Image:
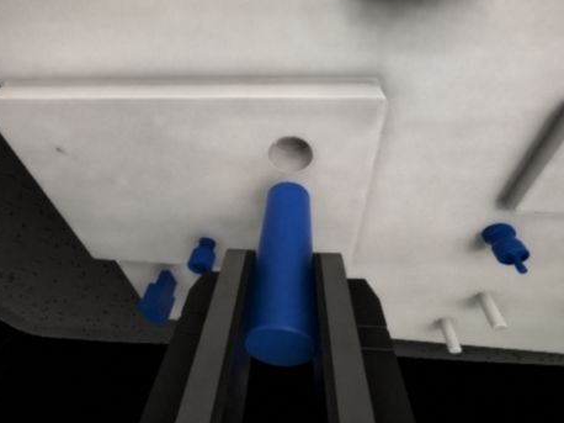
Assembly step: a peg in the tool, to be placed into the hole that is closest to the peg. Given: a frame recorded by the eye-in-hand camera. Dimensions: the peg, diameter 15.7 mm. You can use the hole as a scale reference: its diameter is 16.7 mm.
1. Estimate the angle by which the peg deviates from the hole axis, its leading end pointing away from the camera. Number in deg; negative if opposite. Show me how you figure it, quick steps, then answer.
If it were straight, the peg would be seen about 46° from end-on
It's seen about 39° from end-on
Its rear end leans 46 - 39 = 7° towards the camera, so its leading end points away from the camera
Answer: 7
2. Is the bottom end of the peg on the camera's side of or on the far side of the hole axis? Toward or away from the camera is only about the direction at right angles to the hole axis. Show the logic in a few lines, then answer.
Leading end at (288, 198), hole at (290, 155)
Gap along the axis ≈ 14.3 mm
Pushed straight in, it lands at (289, 173)
Its miss has a component of 17.5 px away from the camera
Scale that way ≈ 2.0 px/mm
Offset = 17.5 / 2.0 = 8.8 mm
Answer: far side
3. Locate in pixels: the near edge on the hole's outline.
(291, 136)
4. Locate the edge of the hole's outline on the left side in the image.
(267, 154)
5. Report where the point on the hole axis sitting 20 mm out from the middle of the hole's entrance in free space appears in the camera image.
(287, 192)
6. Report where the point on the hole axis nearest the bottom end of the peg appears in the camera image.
(288, 180)
